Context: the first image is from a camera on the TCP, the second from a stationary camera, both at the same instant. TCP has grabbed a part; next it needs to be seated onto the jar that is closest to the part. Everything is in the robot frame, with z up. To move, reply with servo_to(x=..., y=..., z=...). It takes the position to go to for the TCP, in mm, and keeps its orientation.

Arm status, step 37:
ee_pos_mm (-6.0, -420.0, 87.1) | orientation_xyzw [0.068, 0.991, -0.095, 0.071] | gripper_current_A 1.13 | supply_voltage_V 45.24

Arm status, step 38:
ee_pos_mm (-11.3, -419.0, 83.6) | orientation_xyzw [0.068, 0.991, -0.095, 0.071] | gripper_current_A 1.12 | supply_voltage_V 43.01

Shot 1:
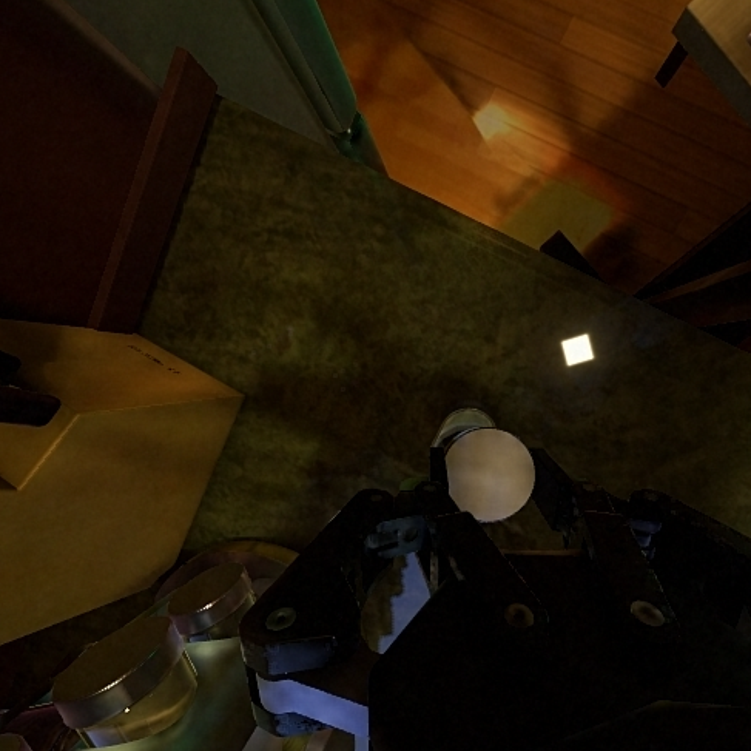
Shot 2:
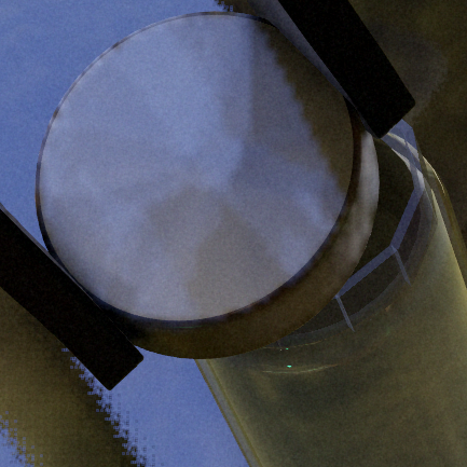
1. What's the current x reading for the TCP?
-11.3
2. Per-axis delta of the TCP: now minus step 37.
(-5.3, 1.0, -3.5)
